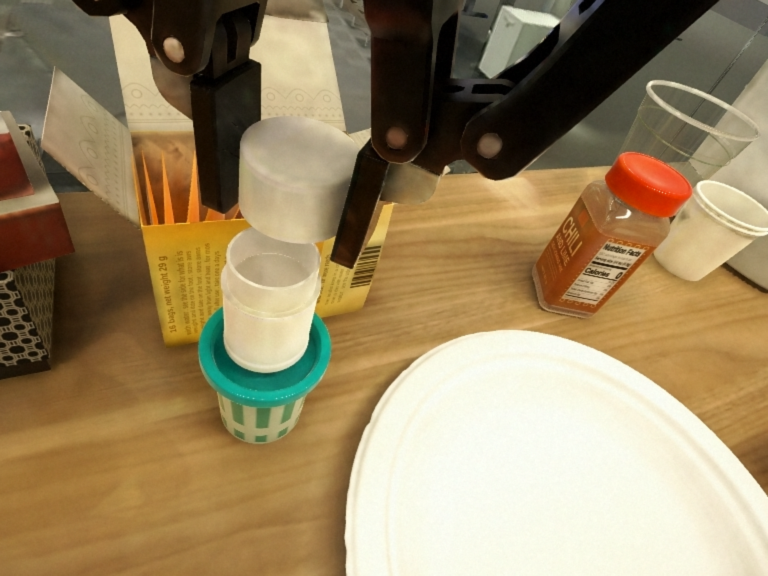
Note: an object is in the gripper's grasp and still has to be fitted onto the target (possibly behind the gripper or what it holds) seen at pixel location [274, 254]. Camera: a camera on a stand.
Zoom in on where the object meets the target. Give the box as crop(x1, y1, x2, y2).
crop(190, 50, 430, 290)
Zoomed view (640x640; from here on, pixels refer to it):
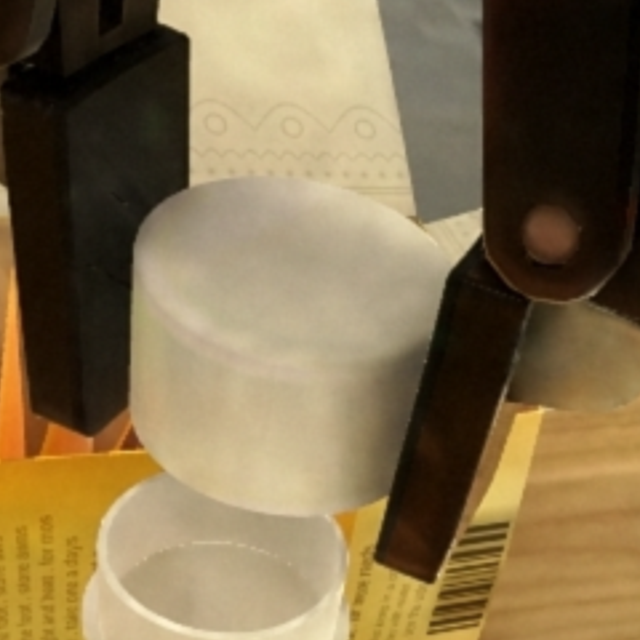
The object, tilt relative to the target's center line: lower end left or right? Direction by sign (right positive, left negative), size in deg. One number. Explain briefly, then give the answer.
Lower end at (283, 414)
20 mm back along its center line: (303, 256)
If it were straight, that would be at (302, 254)
The difference has a component of 1.5 px right
At about 10.35 px/mm, that's 1.5 / 10.35 = 0.1 mm
Its top leans asin(0.1 / 20) = 0° that way
Answer: 0
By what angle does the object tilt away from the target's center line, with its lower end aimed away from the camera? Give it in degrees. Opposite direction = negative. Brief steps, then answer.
If it were straight, the object would be seen about 52° from end-on
It's seen about 51° from end-on
Its top leans 52 - 51 = 1° towards the camera, so its lower end points away from the camera
Answer: +1
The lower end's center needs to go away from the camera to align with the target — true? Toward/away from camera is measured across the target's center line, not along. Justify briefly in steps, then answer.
Lower end at (283, 414), target at (225, 544)
Gap along the axis ≈ 19.6 mm
Pushed straight on, it lands at (269, 540)
Its miss has a component of 9.2 px away from the camera
Scale that way ≈ 5.72 px/mm
Offset = 9.2 / 5.72 = 1.6 mm
Answer: no
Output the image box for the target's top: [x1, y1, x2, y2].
[97, 464, 347, 635]
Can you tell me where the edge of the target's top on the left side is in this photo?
(96, 530)
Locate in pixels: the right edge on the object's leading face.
(429, 434)
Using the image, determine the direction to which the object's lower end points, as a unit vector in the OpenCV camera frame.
[-0.24, 0.65, 0.72]
